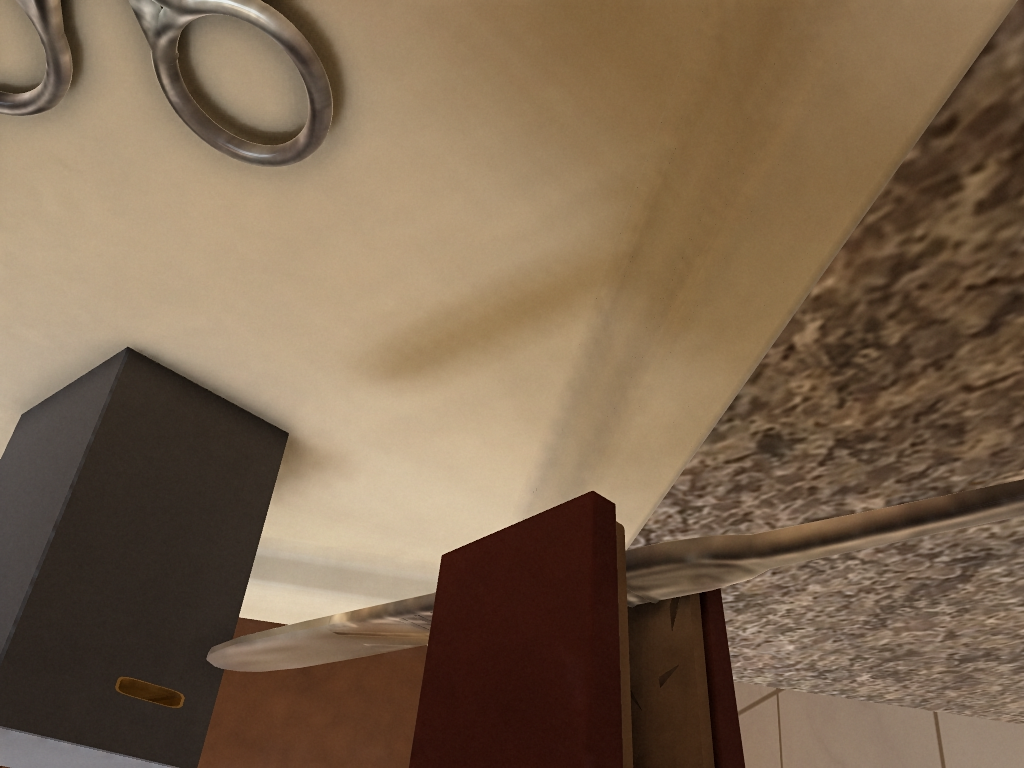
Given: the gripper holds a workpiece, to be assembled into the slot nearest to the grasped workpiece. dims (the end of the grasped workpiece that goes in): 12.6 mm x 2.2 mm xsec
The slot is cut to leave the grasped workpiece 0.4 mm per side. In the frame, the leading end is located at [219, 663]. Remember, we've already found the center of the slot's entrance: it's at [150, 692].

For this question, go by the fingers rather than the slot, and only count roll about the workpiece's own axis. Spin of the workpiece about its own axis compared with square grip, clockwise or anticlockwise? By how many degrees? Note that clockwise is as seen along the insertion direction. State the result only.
0°
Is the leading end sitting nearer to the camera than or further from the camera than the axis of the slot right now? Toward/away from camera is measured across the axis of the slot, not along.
nearer
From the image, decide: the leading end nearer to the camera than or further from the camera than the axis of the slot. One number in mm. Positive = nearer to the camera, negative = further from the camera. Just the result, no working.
4
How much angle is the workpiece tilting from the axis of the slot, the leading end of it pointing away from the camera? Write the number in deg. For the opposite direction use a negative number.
3
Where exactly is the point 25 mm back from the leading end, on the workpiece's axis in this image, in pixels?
[300, 646]
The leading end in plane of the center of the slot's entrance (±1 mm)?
no
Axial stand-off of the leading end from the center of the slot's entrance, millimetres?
32 mm
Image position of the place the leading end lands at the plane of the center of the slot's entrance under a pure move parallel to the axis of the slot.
[127, 680]
